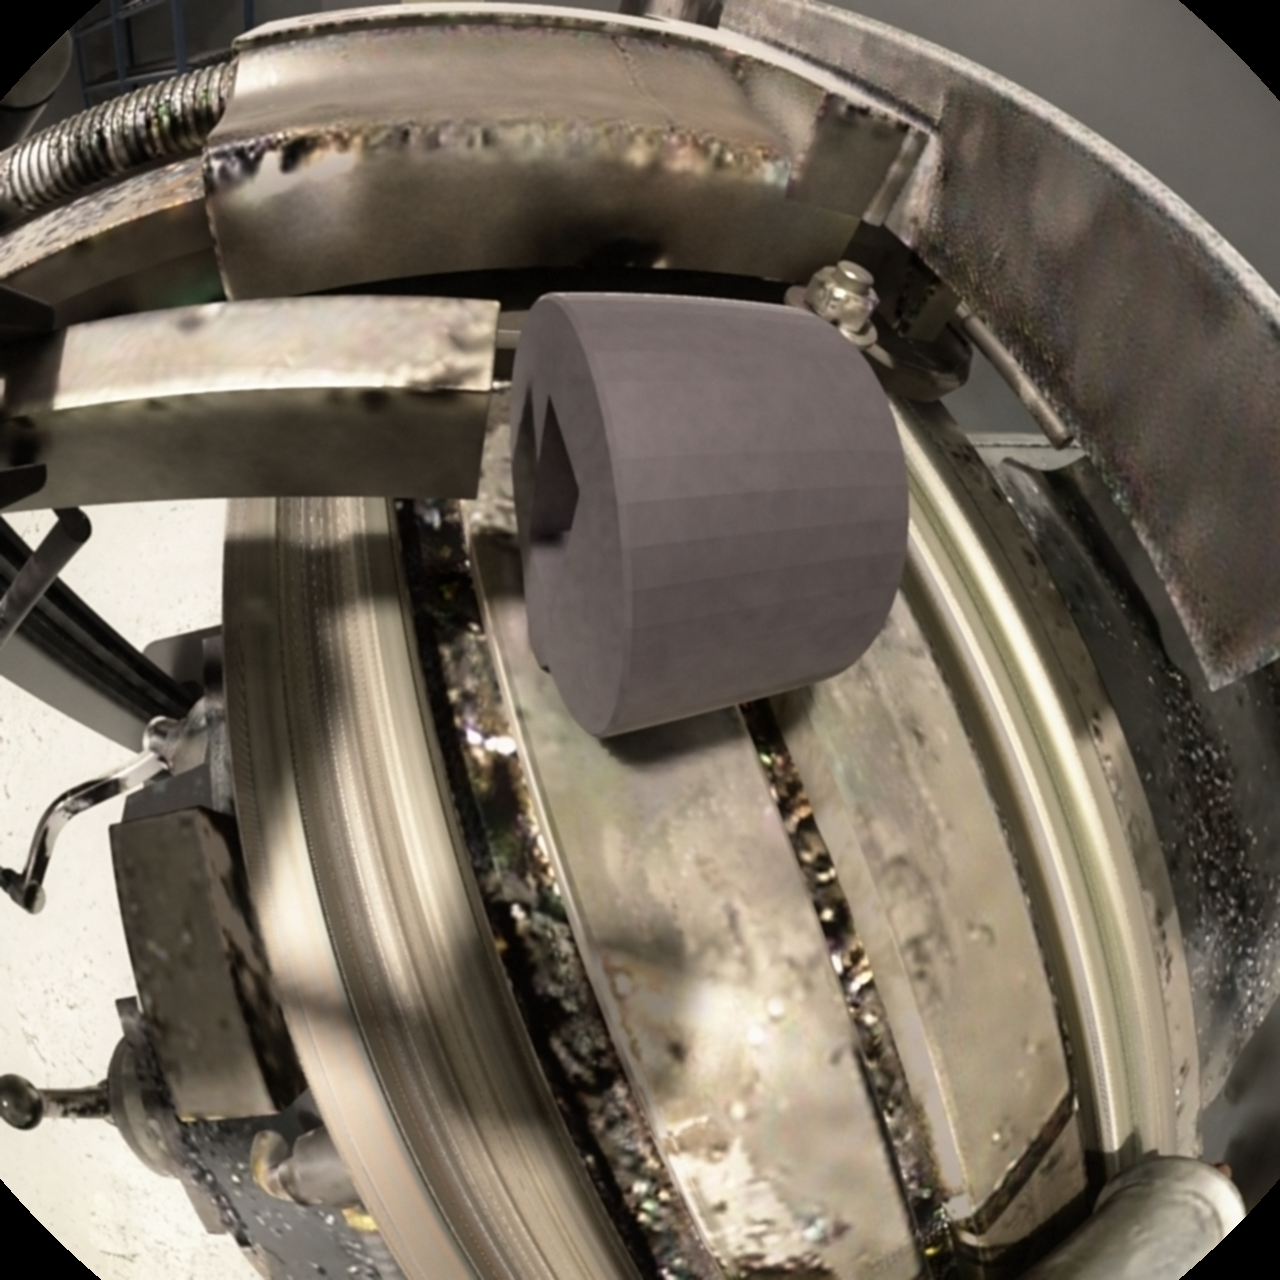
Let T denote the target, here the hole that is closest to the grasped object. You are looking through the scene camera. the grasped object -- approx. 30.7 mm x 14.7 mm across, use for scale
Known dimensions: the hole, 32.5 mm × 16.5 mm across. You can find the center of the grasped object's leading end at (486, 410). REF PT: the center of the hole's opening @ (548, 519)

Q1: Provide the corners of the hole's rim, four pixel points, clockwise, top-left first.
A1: (548, 391), (580, 492), (550, 622), (528, 536)

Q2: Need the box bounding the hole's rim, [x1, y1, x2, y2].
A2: [528, 391, 580, 622]

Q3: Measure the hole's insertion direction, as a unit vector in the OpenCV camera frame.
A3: [0.93, -0.18, 0.33]

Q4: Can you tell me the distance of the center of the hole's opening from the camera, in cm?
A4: 8.1 cm

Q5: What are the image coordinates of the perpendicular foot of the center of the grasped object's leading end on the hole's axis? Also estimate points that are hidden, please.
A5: (501, 525)

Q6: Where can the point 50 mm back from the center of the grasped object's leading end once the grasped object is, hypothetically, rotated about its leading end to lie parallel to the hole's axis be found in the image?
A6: (153, 474)

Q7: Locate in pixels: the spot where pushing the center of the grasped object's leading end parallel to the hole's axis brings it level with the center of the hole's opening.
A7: (532, 406)

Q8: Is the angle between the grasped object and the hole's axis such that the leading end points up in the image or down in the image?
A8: Down

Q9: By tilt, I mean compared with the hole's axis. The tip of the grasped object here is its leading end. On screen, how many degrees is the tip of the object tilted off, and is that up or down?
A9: 10°, down

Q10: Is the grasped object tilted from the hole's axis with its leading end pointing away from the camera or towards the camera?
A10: Towards

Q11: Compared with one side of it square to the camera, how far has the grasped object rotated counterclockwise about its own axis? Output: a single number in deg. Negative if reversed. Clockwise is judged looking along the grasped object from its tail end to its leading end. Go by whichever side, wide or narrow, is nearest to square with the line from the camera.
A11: 33

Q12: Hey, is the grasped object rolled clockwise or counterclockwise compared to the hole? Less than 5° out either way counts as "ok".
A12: Clockwise

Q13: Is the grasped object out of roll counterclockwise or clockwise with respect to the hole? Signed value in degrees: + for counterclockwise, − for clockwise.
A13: -14
